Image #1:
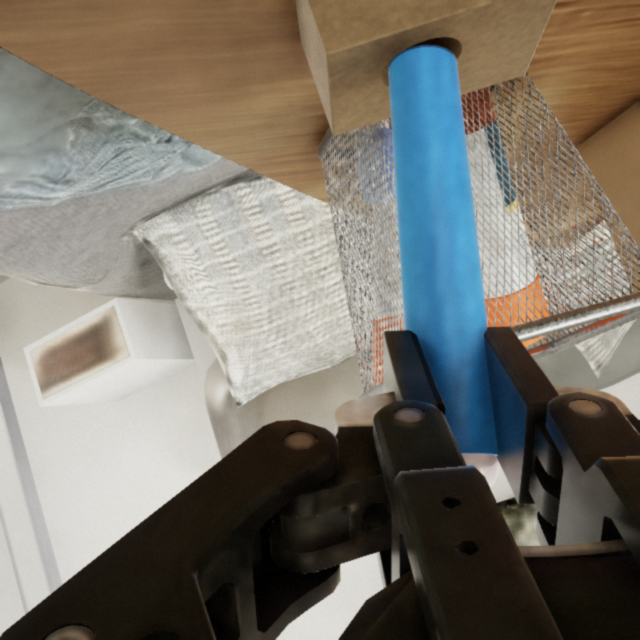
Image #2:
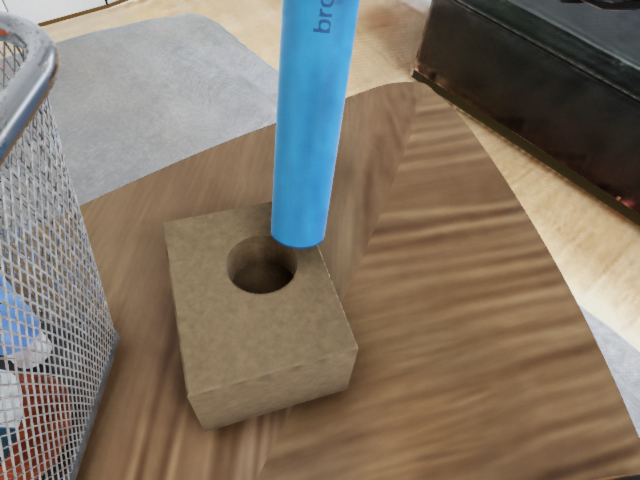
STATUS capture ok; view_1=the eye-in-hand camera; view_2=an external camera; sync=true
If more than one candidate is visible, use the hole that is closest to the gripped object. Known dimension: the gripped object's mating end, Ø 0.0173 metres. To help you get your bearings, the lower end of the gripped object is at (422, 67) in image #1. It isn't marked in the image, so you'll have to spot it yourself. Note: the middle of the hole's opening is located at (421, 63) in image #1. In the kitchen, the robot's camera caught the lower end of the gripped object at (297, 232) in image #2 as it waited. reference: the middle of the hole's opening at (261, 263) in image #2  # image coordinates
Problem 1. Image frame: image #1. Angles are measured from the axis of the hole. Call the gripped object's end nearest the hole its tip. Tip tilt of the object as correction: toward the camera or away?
As correction, the tip should be tilted 12° toward the camera.
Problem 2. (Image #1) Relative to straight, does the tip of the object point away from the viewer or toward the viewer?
away
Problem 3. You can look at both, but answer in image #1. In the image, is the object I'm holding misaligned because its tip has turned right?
Yes
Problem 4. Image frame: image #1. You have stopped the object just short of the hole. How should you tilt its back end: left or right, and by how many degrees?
Right, 13°
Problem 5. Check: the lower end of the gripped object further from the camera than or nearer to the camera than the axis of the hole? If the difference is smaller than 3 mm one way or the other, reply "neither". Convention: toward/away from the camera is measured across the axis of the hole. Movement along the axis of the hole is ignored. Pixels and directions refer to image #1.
nearer
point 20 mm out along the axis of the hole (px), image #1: (446, 130)
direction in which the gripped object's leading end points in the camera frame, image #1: [-0.03, -0.95, 0.32]
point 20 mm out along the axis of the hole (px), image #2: (258, 223)
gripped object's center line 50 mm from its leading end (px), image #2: (313, 72)
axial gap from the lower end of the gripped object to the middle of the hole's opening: 7 mm
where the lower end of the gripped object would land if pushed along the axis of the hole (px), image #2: (297, 246)
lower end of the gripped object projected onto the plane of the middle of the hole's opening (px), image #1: (412, 41)
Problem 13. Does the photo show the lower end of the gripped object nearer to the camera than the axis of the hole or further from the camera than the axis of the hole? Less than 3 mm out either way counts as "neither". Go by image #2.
further
